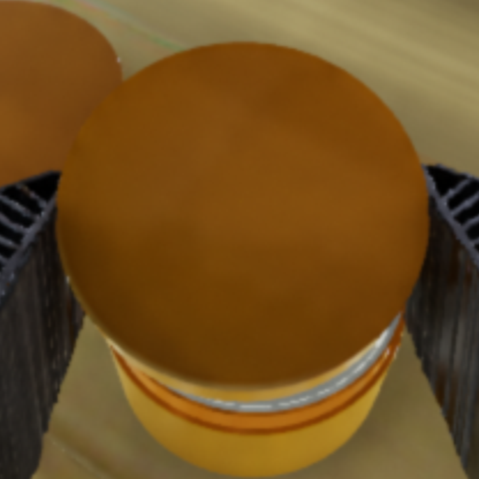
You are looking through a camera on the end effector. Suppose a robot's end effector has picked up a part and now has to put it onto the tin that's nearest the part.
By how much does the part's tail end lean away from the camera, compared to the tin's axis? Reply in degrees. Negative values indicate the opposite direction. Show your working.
If it were straight, the part would be seen about 35° from end-on
It's seen about 20° from end-on
Its tail end leans 35 - 20 = 15° towards the camera, so its leading end points away from the camera
Answer: -15
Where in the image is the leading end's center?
[241, 228]
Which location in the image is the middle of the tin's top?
[253, 267]
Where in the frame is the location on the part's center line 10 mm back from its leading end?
[241, 204]
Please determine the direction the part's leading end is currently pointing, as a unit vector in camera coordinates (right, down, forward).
[0.02, 0.33, 0.94]
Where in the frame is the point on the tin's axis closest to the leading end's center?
[255, 228]
